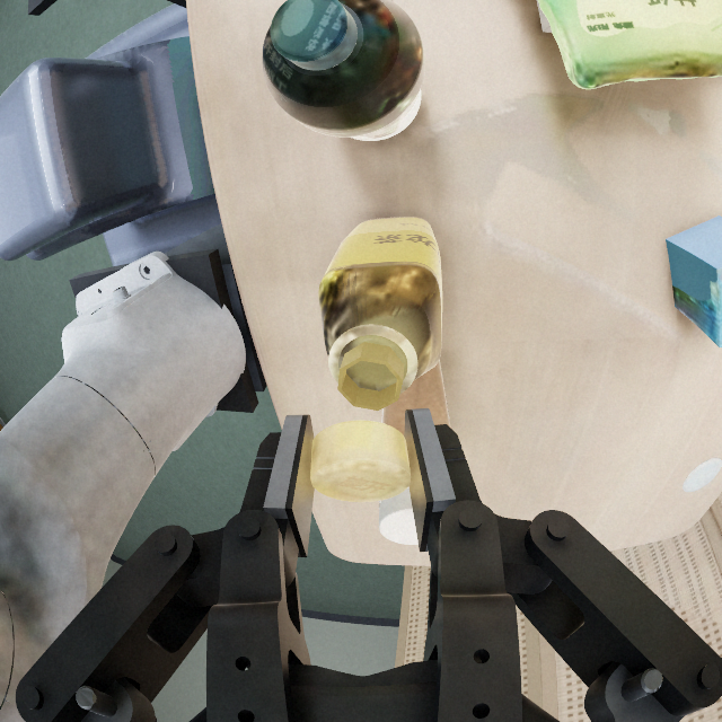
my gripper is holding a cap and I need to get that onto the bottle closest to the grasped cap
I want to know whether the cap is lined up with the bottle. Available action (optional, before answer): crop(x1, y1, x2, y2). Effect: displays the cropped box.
crop(220, 320, 440, 540)
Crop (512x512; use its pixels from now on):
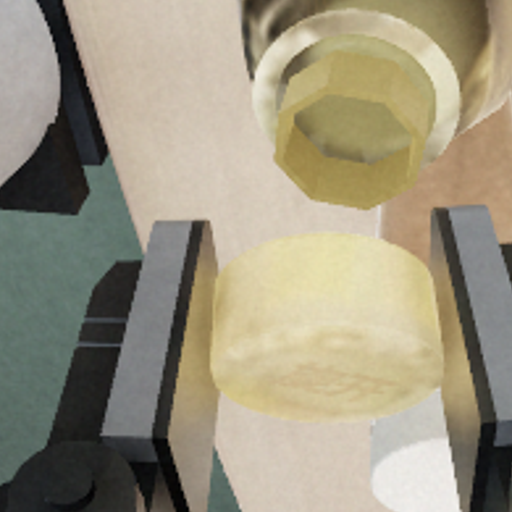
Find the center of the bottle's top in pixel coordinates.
(348, 151)
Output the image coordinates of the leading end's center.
(323, 290)
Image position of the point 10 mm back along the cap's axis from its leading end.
(324, 355)
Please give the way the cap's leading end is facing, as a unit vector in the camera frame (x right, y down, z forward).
[-0.01, -0.71, 0.70]
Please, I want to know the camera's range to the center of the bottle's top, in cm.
13.3 cm
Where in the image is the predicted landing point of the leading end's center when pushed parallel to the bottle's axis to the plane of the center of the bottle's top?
(347, 167)
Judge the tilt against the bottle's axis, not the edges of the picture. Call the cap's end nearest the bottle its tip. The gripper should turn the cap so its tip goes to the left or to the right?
So the tip goes to the right.
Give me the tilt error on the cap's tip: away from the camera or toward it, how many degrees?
Toward the camera, 10°
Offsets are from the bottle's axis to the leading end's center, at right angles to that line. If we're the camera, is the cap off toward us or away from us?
away from us
